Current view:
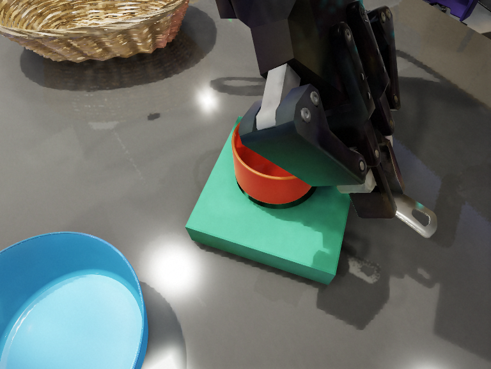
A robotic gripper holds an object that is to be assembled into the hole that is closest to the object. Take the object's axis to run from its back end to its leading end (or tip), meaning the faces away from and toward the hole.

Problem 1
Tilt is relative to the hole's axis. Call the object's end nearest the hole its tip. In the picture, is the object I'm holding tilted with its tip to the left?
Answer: Yes
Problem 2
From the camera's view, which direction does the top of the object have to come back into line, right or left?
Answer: Left
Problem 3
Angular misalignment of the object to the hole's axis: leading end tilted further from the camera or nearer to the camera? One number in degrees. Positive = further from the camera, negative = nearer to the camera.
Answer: -4
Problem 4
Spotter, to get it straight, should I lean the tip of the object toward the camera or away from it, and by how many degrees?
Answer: Away from the camera, 4°
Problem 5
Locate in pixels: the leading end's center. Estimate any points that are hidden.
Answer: [274, 171]
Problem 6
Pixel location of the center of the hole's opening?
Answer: [277, 170]
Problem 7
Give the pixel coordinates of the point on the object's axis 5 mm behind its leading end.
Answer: [274, 166]
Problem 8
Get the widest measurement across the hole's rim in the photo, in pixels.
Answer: 85
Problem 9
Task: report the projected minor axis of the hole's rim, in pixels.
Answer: 71
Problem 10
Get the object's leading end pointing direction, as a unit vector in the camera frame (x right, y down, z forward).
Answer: [-0.02, 0.58, 0.81]
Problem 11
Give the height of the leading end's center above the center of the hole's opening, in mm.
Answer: 4.0
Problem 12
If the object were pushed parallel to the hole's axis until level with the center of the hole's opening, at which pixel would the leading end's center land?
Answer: [273, 174]
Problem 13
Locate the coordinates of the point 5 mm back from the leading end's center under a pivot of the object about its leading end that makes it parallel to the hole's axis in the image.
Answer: [274, 167]
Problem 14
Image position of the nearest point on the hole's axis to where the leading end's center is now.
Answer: [277, 167]
